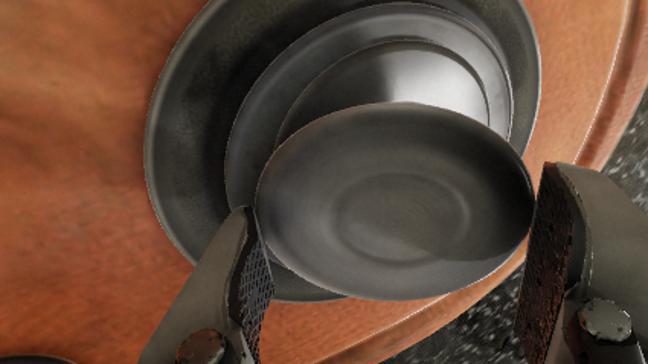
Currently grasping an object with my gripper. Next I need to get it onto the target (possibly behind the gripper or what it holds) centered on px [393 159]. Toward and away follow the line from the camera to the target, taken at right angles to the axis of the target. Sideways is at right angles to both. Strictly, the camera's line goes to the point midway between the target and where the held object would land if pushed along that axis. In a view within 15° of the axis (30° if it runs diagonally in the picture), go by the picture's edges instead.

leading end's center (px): [394, 215]
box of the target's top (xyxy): [276, 45, 491, 251]
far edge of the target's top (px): [439, 220]
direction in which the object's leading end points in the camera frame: [0.00, -0.63, 0.78]
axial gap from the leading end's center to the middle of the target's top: 21.5 mm
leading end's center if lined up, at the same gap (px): [426, 197]
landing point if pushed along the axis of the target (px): [365, 174]
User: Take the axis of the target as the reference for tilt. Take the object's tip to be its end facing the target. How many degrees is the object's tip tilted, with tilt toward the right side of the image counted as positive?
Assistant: 24.4°
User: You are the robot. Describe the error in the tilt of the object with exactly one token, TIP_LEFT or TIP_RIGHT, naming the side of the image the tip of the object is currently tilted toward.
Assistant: TIP_RIGHT
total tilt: 25.4 degrees
